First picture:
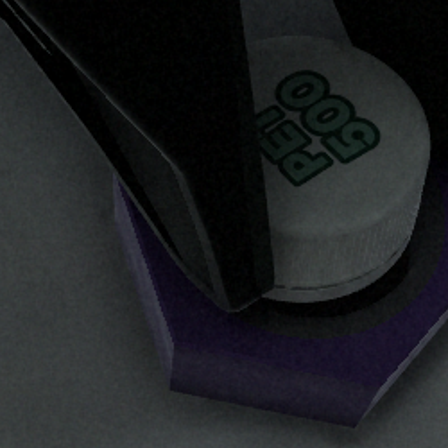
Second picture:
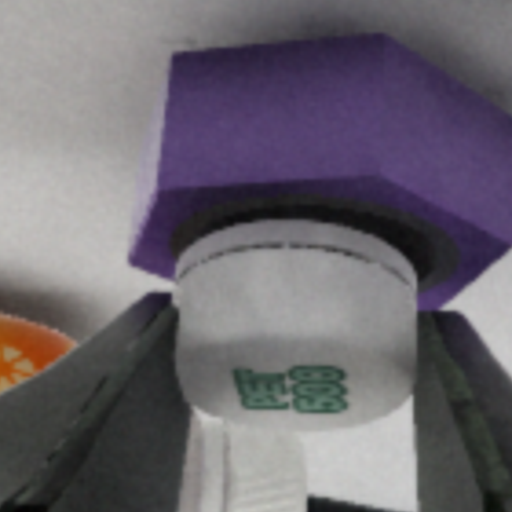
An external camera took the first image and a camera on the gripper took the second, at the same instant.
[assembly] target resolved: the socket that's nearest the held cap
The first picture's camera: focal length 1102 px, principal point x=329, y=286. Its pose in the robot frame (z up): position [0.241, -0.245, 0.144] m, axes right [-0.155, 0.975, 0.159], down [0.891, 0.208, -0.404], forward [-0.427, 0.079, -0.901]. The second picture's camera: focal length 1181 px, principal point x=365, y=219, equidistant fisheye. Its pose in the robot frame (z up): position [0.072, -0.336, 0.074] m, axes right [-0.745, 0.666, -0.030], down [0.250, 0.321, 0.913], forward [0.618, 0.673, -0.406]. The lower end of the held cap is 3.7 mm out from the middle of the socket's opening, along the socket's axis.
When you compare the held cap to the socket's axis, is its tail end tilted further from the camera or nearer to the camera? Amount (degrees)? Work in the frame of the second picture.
nearer, 8 degrees
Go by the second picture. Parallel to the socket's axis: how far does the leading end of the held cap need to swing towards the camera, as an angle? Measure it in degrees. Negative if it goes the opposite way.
8
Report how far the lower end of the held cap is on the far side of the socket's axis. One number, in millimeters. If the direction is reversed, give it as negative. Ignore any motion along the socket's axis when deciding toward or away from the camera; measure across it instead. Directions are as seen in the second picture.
0
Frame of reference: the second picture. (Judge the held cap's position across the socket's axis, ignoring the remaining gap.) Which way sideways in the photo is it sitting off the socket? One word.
left
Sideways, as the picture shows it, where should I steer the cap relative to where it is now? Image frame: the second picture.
Further right
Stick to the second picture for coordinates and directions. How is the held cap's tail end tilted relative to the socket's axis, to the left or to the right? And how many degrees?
0 degrees
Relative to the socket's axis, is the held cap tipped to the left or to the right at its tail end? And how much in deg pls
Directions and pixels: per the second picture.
0 degrees
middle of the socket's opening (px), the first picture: x=308, y=207
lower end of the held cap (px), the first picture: x=297, y=199
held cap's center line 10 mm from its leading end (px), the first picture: x=302, y=151
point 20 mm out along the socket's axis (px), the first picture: x=333, y=125
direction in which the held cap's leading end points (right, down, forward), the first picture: [-0.09, 0.51, 0.86]
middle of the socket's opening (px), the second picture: x=314, y=256
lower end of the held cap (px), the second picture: x=296, y=282
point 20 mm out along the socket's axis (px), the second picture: x=307, y=410
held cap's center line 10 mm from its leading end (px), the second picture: x=292, y=355
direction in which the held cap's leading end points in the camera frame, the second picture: [0.01, -0.85, 0.52]
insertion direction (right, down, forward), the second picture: [0.03, -0.91, 0.41]
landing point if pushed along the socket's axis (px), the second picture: x=297, y=255
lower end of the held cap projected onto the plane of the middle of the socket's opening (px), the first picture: x=293, y=213
